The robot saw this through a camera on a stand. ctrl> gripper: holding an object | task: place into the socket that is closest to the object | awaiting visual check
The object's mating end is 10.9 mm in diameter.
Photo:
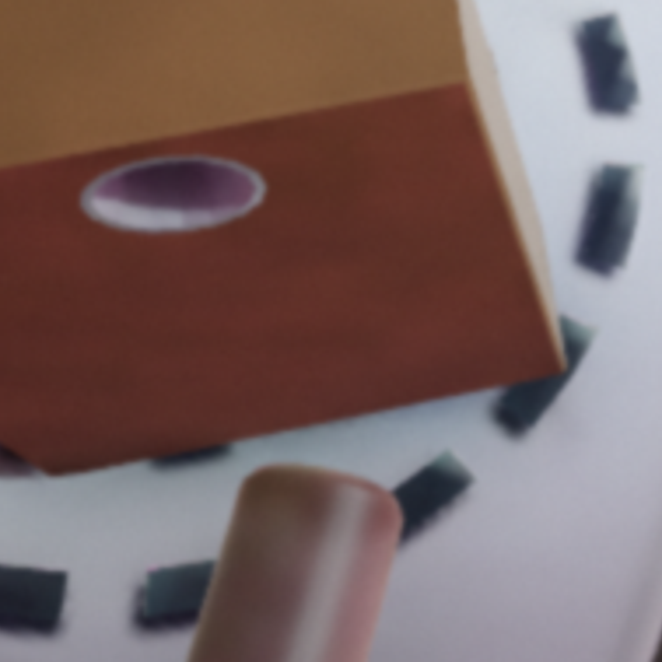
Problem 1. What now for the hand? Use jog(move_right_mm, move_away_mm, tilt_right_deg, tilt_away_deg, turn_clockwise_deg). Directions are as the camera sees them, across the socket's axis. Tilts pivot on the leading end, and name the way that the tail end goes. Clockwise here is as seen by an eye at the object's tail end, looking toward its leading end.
jog(-8.5, 6.7, 21, 0, 0)
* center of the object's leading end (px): [326, 488]
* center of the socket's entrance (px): [174, 195]
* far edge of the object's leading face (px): [325, 510]
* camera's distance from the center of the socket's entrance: 14.1 cm
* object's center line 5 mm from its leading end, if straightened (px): [334, 560]
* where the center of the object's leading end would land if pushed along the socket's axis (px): [289, 146]
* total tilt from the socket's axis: 21.0°
